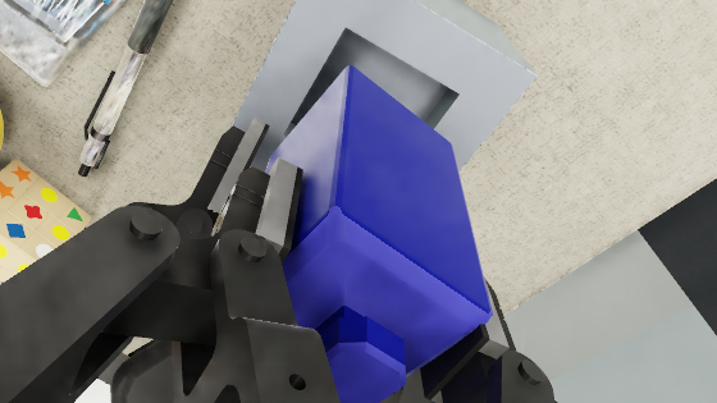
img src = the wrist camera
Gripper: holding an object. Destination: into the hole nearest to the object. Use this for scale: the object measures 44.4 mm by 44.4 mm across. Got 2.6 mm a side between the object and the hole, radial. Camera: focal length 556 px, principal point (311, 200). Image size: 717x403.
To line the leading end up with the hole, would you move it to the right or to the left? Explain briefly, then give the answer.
Leading end at (358, 151), hole at (368, 115)
Gap along the axis ≈ 30.6 mm
Pushed straight in, it lands at (358, 115)
Its miss has a component of 9.2 px to the left
Scale that way ≈ 2.62 px/mm
Offset = 9.2 / 2.62 = 3.5 mm
Answer: Right
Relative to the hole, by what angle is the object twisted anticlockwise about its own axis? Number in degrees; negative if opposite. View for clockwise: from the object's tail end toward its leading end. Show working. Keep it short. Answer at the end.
Across its leading end, its midline runs from (306, 112) to (407, 187)
Matched to the hole, that would run from (300, 120) to (413, 180)
So it's rolled about 9° clockwise
Answer: -9
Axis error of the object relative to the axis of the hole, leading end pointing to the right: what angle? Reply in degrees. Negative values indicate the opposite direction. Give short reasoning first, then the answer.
Leading end at (358, 151)
50 mm back along its center line: (354, 244)
If it were straight, that would be at (358, 237)
The difference has a component of 4.3 px to the left
At about 3.83 px/mm, that's 4.3 / 3.83 = 1.1 mm
Its tail end leans asin(1.1 / 50) = 1° that way, so its leading end points to the right
Answer: 1
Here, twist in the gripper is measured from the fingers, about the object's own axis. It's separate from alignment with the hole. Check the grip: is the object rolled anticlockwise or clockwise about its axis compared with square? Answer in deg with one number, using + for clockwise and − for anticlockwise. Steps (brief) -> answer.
Across its leading end, its midline runs from (306, 112) to (407, 187)
Square in the fingers, that would run from (300, 121) to (414, 179)
So it's rolled about 10° clockwise
Answer: 10
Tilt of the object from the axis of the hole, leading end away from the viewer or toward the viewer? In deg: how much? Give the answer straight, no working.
3° toward
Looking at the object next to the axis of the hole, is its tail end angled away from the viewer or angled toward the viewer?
Away
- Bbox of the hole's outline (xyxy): [281, 26, 460, 191]
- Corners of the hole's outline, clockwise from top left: (345, 26), (460, 93), (387, 191), (281, 136)
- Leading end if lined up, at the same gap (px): (369, 151)
